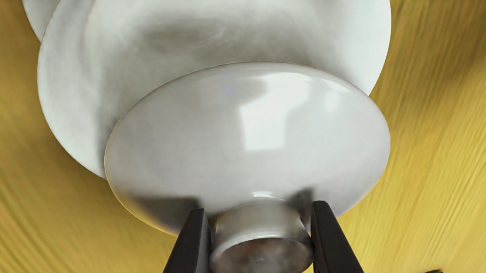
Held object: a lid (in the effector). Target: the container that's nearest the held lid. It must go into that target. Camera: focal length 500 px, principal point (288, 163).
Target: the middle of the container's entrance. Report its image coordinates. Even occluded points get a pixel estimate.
(231, 84)
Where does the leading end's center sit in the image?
(252, 166)
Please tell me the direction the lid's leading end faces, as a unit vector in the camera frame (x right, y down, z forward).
[-0.13, -0.78, 0.61]
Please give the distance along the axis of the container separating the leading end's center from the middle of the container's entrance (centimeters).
1.14 cm
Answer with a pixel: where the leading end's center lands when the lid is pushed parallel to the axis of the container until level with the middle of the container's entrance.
(239, 137)
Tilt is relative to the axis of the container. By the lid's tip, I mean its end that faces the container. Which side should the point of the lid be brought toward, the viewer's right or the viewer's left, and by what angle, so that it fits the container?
The viewer's left, 13°
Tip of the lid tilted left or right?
Right
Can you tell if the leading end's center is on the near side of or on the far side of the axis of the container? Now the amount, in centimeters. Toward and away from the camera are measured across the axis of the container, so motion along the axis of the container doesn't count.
Far side, 1.97 cm
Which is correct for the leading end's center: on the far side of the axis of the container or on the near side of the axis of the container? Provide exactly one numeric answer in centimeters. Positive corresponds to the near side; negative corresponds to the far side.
-1.97
